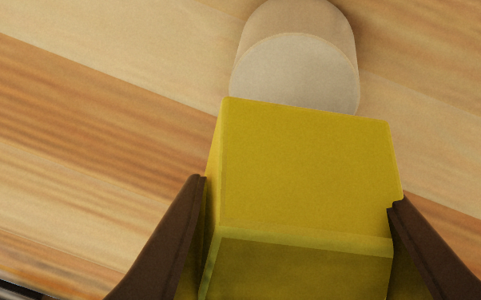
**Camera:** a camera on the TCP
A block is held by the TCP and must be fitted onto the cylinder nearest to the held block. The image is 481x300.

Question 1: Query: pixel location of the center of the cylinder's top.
(294,95)

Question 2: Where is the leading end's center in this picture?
(288,163)

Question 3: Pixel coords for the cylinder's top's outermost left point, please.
(227,90)

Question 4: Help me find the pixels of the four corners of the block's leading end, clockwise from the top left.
(223,90), (389,116), (342,225), (196,206)

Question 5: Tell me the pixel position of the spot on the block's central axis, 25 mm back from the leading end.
(293,277)

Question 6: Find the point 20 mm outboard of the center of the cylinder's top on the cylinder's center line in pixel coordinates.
(291,138)

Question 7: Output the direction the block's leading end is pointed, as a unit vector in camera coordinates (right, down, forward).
[-0.02, -0.66, 0.75]

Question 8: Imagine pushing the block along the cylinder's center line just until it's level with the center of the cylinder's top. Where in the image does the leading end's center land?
(293,95)

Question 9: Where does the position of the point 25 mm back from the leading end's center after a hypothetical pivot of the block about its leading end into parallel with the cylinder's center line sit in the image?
(282,246)

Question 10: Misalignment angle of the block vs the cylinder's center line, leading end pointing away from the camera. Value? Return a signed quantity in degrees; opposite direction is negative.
-15

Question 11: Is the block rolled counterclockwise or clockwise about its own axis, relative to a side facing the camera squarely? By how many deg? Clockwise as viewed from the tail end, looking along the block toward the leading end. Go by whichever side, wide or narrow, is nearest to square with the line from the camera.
clockwise, 15 deg

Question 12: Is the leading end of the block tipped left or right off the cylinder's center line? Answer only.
left

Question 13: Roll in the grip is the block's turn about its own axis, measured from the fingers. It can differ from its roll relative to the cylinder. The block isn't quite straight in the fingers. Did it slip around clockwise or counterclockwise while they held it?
It slipped around clockwise, 11 degrees.

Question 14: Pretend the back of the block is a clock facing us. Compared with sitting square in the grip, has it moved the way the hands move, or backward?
It has moved the way the hands move, 11°.
